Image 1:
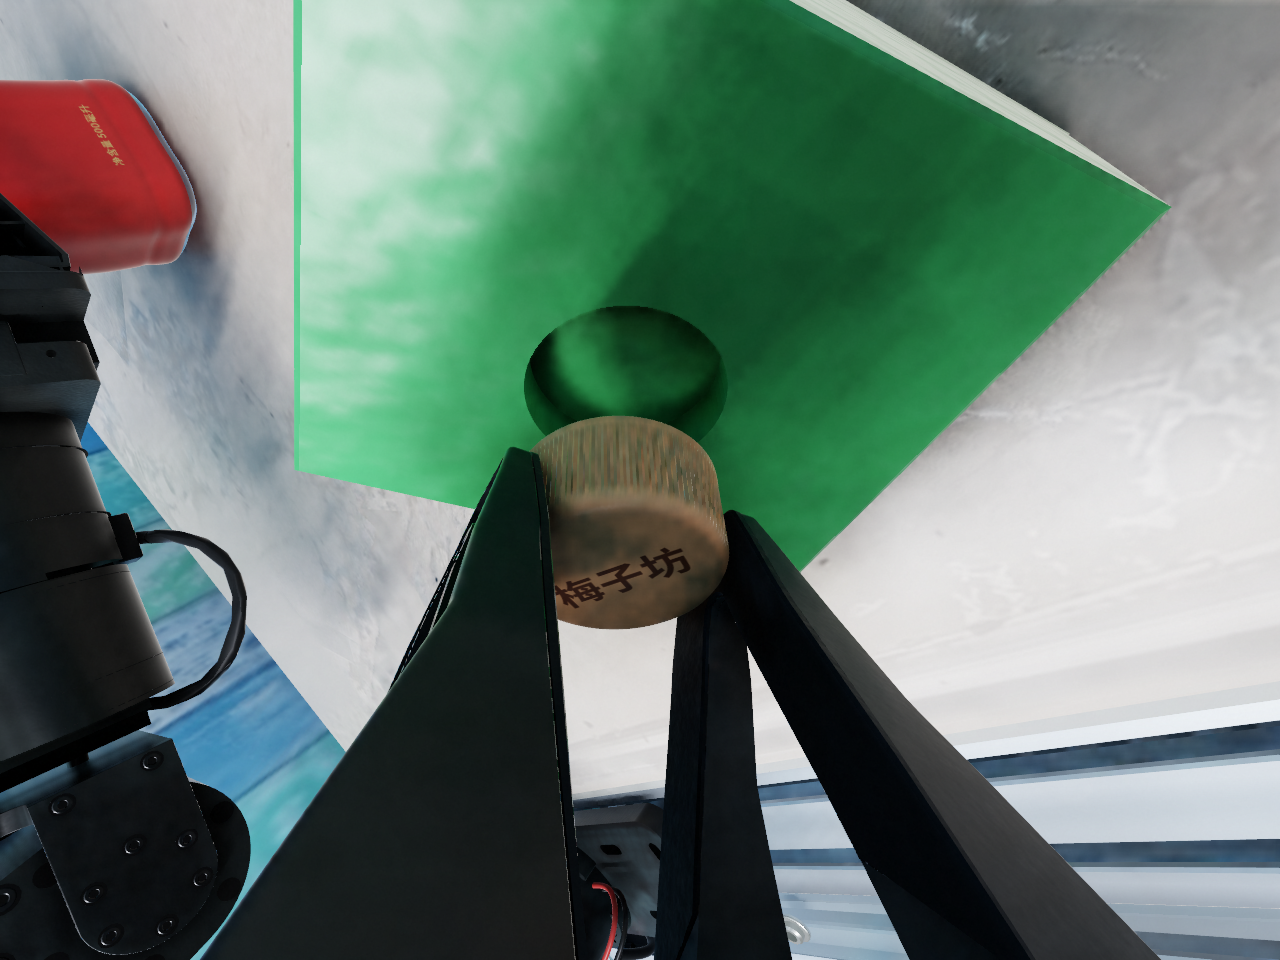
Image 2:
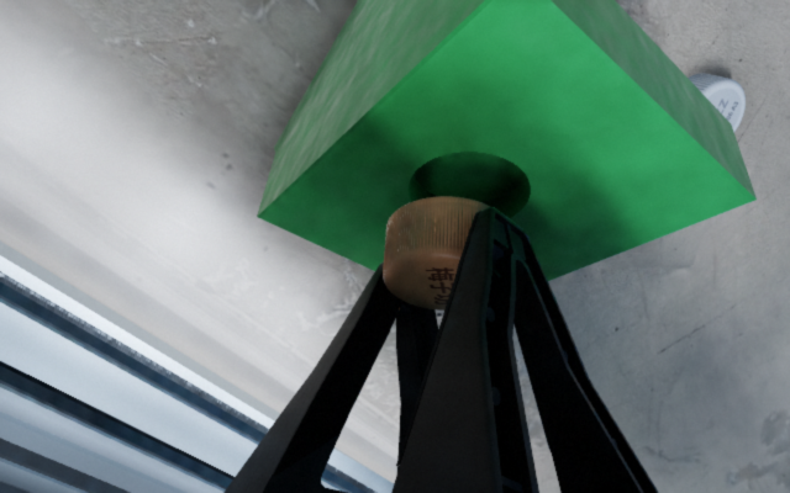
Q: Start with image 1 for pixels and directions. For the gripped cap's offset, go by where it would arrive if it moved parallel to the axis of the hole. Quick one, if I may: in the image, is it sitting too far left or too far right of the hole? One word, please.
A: left

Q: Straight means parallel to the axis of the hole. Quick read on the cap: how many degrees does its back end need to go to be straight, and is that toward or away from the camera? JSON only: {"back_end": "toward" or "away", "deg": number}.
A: {"back_end": "away", "deg": 2}

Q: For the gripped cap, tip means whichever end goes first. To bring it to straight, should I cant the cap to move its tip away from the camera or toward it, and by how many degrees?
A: Tip toward the camera, 2°

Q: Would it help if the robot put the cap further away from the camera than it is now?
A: No
